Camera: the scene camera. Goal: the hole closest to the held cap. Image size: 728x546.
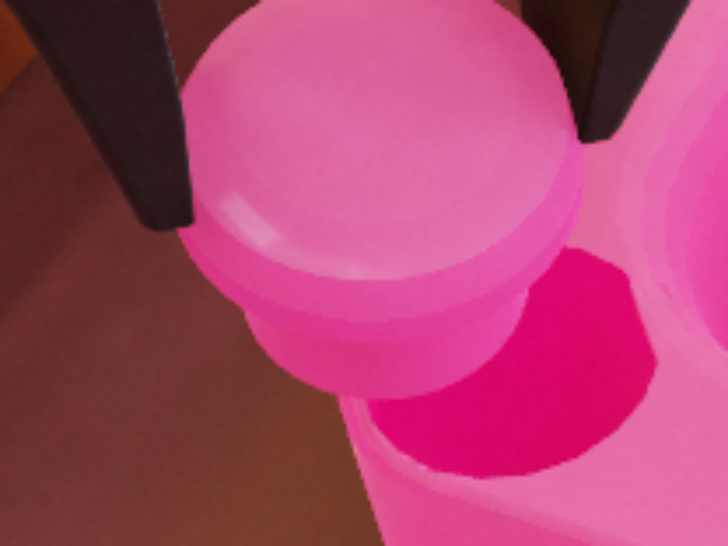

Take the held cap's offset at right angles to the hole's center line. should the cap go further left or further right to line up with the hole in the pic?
further right
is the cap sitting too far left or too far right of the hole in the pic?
too far left
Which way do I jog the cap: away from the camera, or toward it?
toward
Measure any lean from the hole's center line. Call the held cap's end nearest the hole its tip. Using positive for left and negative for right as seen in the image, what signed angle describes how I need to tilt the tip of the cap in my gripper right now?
-7°
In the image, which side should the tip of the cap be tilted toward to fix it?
Right
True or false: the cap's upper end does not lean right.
false
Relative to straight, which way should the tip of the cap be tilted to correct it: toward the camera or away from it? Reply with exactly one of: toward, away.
toward
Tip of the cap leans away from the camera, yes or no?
Yes
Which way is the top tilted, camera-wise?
Toward the camera.
